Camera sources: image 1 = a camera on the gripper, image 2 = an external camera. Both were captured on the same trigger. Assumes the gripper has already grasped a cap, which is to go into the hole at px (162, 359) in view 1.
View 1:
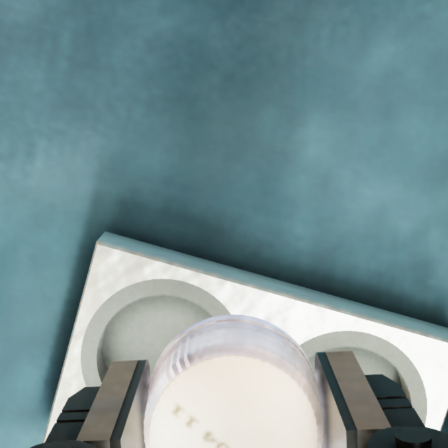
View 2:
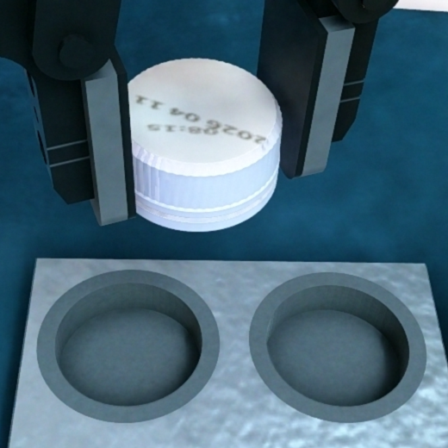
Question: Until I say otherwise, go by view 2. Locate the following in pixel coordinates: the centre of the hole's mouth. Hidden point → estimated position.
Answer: x=129, y=341
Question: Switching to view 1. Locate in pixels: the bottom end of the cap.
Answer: x=233, y=395
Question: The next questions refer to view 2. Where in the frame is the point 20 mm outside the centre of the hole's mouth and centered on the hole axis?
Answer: x=126, y=288
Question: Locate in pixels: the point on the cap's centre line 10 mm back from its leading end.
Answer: x=197, y=134
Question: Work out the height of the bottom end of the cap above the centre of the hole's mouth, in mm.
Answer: 43.6
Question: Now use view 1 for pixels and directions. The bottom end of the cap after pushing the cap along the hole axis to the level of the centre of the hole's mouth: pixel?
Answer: x=230, y=330
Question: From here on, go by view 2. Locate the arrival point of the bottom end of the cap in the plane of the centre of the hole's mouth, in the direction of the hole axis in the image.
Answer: x=191, y=299
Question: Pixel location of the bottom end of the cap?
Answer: x=196, y=170
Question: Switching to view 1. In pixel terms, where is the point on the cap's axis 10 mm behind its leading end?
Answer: x=233, y=415
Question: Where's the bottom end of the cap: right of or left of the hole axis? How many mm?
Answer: 16.3 mm right
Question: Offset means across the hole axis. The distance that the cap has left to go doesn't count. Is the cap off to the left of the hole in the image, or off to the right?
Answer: It's off to the right.
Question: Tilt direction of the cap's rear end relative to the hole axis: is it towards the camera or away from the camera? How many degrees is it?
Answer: 0°
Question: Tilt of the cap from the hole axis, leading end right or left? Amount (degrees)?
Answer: 0°
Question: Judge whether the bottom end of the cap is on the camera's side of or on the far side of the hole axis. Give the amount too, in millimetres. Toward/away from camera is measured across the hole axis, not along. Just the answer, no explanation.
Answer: 9.3 mm to the camera's side
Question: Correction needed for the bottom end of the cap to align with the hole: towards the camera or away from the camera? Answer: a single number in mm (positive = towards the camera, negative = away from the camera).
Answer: -9.3
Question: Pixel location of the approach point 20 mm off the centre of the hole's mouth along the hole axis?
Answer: x=156, y=388
